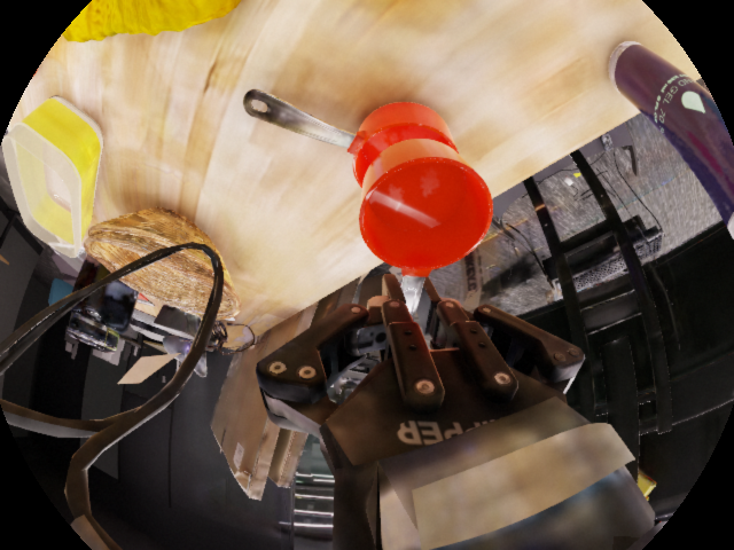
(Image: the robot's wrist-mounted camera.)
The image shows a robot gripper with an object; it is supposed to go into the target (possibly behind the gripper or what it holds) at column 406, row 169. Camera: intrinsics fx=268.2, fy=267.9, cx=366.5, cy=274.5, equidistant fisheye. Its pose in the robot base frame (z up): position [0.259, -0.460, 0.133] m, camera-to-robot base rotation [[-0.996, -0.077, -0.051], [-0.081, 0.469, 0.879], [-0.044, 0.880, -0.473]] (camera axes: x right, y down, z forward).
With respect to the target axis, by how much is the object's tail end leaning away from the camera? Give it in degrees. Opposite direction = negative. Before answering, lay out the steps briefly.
If it were straight, the object would be seen about 44° from end-on
It's seen about 29° from end-on
Its tail end leans 44 - 29 = 15° closer to the camera, so its leading end points farther from the camera
Final answer: -15
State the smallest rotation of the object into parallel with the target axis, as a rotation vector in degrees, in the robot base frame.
[-16, 2, 0]
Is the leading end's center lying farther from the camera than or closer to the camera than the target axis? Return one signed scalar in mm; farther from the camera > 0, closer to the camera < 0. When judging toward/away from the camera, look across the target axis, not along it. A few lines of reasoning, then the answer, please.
Leading end at (417, 189), target at (406, 169)
Gap along the axis ≈ 34.6 mm
Pushed straight in, it lands at (412, 152)
Its miss has a component of 16.2 px closer to the camera
Scale that way ≈ 1.19 px/mm
Offset = 16.2 / 1.19 = 13.6 mm
Final answer: -13.6
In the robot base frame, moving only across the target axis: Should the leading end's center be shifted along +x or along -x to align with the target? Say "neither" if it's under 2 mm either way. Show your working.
Move right ≈ -5.0 mm, along [-0.96, -0.28, 0.00]
Move farther from the camera ≈ 13.6 mm, along [-0.28, 0.96, 0.00]
x: -5.0 × -0.96 + 13.6 × -0.28 = 1.0 mm
Final answer: neither
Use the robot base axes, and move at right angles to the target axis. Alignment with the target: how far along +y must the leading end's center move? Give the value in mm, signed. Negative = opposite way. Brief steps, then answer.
Move right ≈ -5.0 mm, along [-0.96, -0.28, 0.00]
Move farther from the camera ≈ 13.6 mm, along [-0.28, 0.96, 0.00]
y: -5.0 × -0.28 + 13.6 × 0.96 = 14.5 mm
Final answer: 14.5
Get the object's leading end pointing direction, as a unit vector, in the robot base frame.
[0.03, 0.28, -0.96]
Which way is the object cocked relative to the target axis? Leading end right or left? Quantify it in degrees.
left, 6 degrees
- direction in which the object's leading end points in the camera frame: [-0.02, -0.71, 0.70]
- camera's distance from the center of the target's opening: 18.4 cm
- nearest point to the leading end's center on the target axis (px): (410, 206)
